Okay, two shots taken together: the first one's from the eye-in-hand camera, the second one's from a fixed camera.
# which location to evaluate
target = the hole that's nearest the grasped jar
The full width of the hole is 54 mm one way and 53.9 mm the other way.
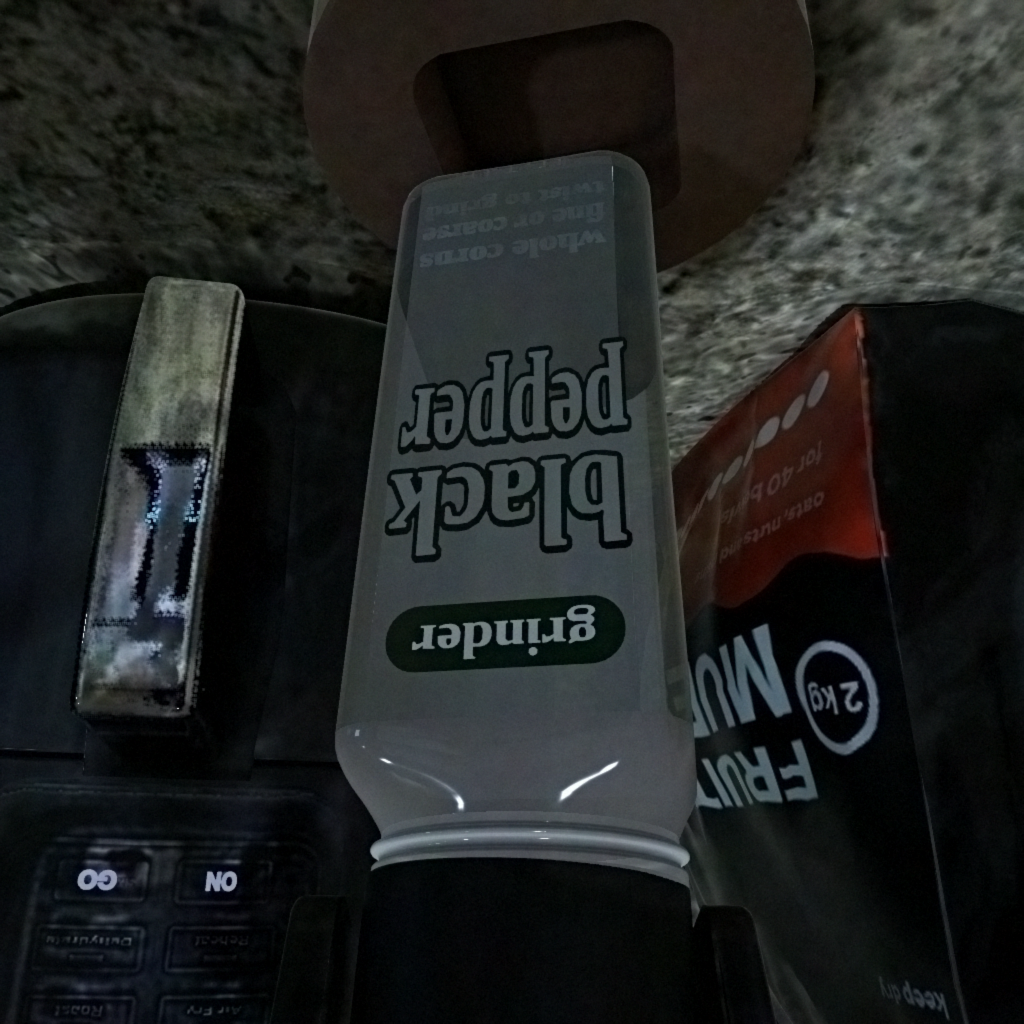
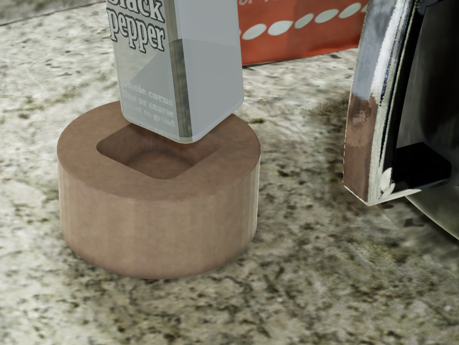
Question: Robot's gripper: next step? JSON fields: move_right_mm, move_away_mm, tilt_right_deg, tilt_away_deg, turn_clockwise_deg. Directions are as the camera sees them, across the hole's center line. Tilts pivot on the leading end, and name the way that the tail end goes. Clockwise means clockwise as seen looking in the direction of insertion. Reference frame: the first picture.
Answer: {"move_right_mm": 3.7, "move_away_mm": -13.7, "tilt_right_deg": 0, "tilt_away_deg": 9, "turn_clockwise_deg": -1}
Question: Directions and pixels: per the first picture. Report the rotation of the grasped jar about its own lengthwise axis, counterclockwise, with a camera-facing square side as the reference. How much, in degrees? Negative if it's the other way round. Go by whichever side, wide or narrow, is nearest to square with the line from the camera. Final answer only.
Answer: +10.6
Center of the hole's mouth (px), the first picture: [555, 143]
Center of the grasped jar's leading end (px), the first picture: [539, 250]
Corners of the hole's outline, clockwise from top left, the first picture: [398, 62], [673, 9], [683, 209], [469, 240]
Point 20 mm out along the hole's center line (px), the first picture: [555, 215]
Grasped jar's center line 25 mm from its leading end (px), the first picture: [538, 332]
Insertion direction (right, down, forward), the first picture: [0.01, -0.93, 0.37]
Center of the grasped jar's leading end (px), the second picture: [183, 110]
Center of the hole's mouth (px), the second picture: [159, 145]
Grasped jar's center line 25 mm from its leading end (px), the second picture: [178, 72]
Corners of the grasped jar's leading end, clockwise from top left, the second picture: [118, 119], [177, 74], [247, 102], [189, 149]
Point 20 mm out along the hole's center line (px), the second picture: [159, 112]
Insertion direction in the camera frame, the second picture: [-0.03, 0.84, 0.54]
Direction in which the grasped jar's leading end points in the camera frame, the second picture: [0.07, 0.78, 0.62]
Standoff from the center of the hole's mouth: 1.79 cm
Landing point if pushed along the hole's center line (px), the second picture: [182, 139]
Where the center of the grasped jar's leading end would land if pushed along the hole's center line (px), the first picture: [539, 188]
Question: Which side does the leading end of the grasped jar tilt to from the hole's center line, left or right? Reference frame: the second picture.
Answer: Right
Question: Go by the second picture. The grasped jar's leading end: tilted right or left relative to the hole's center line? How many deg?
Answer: 6.2 deg right
